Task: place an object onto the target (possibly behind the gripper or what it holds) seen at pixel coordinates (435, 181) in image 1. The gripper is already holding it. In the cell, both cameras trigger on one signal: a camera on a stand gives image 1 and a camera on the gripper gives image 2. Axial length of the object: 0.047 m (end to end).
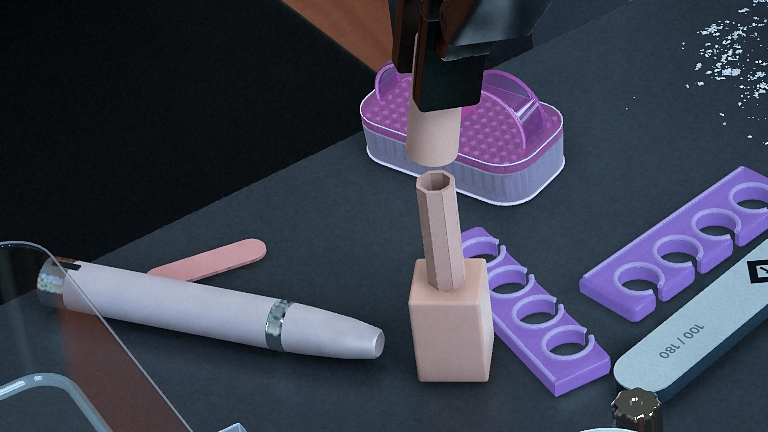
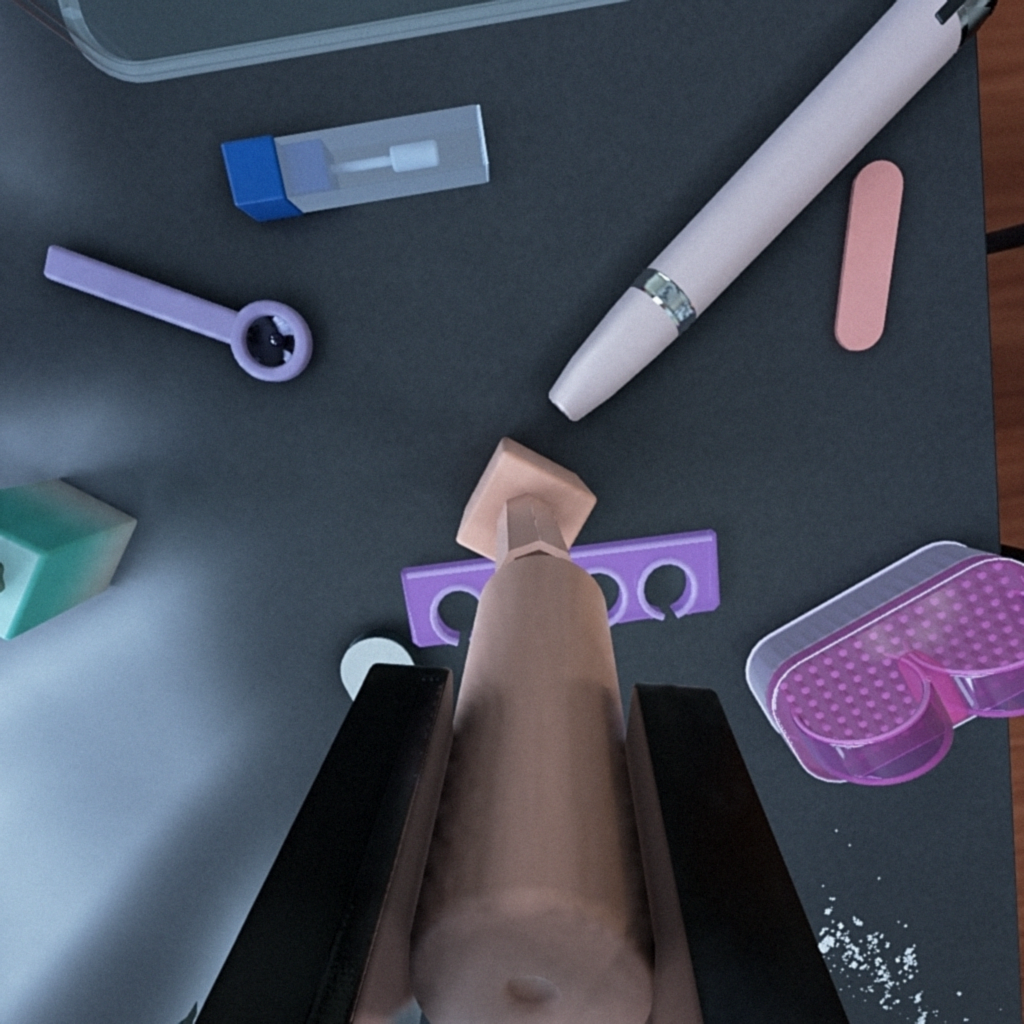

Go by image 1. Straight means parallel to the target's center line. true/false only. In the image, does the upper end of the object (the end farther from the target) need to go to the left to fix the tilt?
true

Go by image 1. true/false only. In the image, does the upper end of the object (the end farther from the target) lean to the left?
false

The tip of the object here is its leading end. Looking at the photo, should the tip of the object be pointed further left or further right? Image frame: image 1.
It should be pointed further right.

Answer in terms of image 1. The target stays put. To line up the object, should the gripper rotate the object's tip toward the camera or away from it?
Rotate the tip 2° toward the camera.

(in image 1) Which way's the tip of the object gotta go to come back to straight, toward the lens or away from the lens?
Toward
